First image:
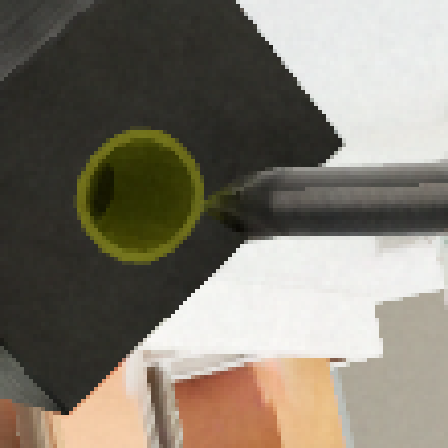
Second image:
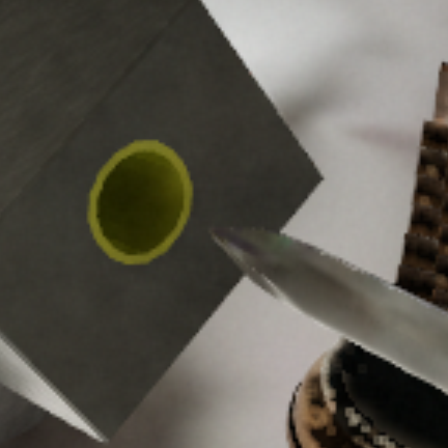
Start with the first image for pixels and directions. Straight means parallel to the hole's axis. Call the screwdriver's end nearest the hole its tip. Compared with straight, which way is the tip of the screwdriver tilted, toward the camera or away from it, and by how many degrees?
Away from the camera, 2°
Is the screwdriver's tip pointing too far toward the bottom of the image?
Yes
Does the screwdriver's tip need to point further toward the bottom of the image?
No
